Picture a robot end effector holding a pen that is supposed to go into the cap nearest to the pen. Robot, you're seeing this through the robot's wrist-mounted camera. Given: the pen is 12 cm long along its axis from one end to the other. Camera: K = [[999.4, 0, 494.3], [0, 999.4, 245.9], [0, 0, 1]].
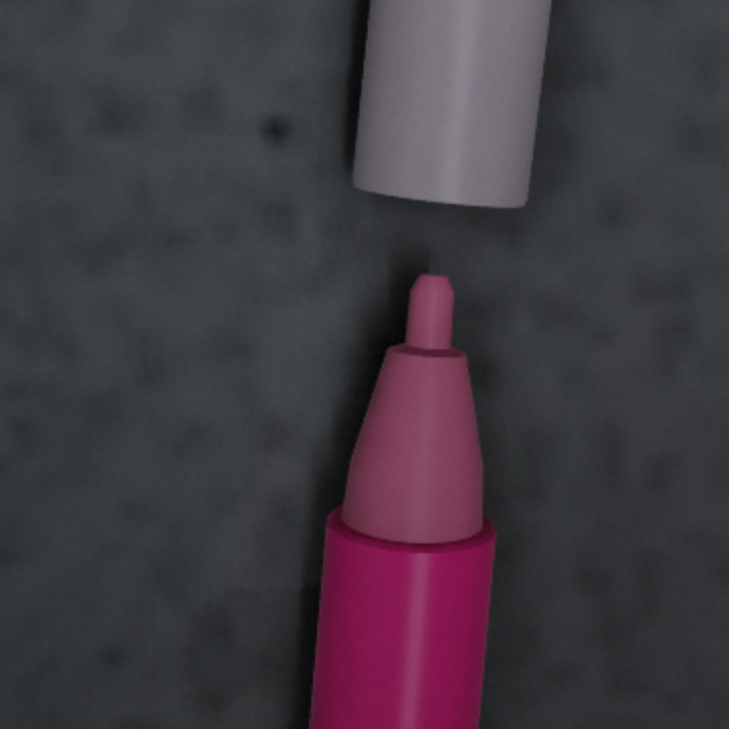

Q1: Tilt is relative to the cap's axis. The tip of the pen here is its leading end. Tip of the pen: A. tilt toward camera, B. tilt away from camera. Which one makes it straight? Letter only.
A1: A
